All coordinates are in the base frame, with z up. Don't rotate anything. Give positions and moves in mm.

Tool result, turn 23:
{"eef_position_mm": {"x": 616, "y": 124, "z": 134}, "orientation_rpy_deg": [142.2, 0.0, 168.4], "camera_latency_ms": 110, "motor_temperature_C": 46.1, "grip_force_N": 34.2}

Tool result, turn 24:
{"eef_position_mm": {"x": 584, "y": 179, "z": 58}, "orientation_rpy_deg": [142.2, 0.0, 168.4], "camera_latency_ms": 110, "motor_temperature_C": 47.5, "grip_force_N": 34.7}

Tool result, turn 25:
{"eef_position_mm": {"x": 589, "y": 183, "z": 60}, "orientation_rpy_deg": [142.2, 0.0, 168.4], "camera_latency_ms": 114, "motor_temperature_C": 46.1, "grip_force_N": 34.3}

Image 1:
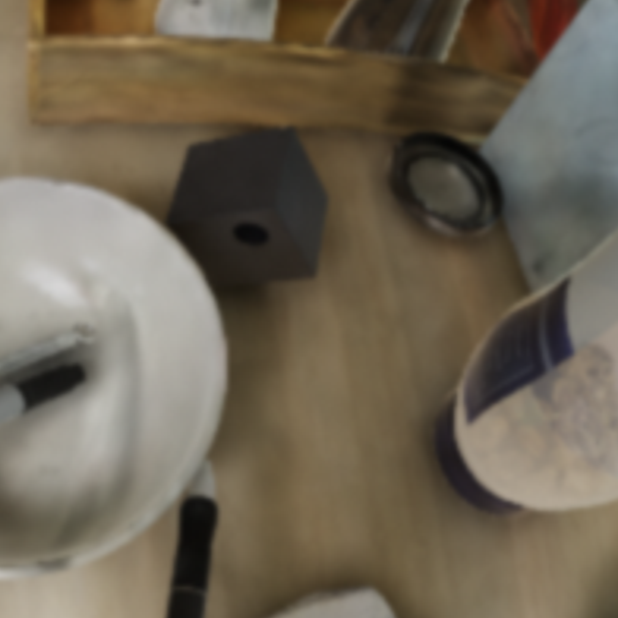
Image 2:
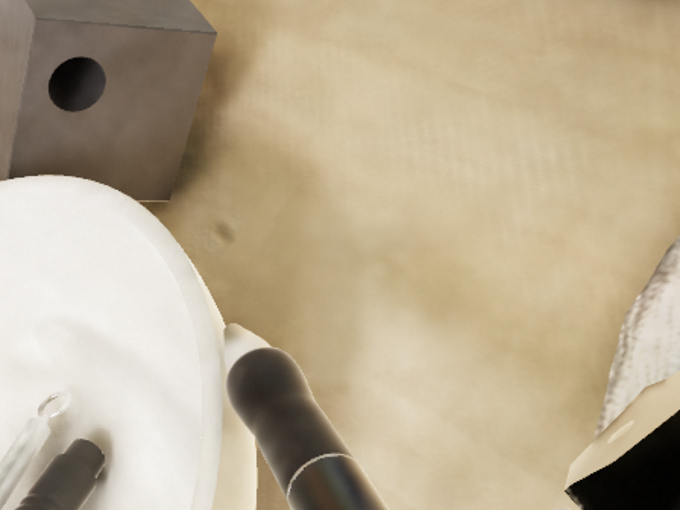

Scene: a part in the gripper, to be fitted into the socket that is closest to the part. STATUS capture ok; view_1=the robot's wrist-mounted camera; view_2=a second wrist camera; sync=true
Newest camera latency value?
114 ms
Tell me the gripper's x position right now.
589 mm
